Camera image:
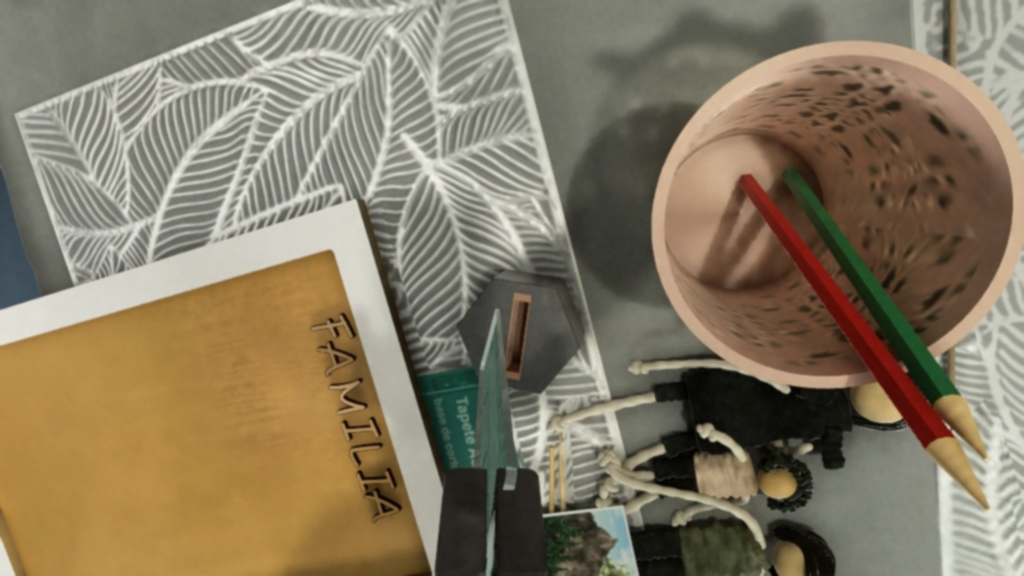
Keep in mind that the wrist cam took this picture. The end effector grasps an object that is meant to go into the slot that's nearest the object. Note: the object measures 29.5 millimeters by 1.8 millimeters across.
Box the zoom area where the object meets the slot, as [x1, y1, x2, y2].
[320, 210, 590, 480]
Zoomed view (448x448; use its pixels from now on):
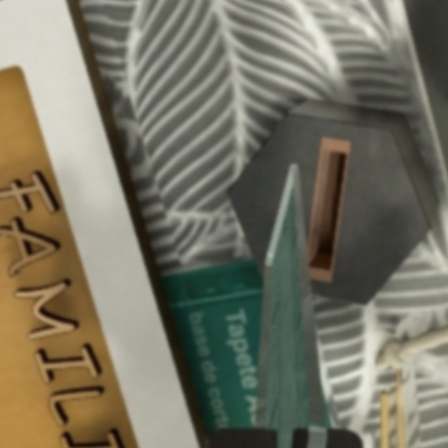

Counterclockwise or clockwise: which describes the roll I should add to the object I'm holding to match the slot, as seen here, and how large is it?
Counterclockwise, 7°.

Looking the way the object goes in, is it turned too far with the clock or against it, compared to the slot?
With it

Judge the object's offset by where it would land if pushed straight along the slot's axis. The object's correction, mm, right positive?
12.0 mm

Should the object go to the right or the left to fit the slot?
It should go to the right.

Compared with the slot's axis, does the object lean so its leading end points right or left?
Left

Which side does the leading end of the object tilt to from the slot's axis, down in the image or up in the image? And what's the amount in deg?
1° down
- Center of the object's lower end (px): (281, 213)
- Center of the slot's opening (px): (326, 210)
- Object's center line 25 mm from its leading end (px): (281, 235)
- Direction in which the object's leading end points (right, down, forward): [-0.04, -0.13, 0.99]
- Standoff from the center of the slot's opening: 0.0047 m
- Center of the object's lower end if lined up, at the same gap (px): (323, 214)
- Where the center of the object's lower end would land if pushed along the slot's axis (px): (285, 209)
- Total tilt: 13°
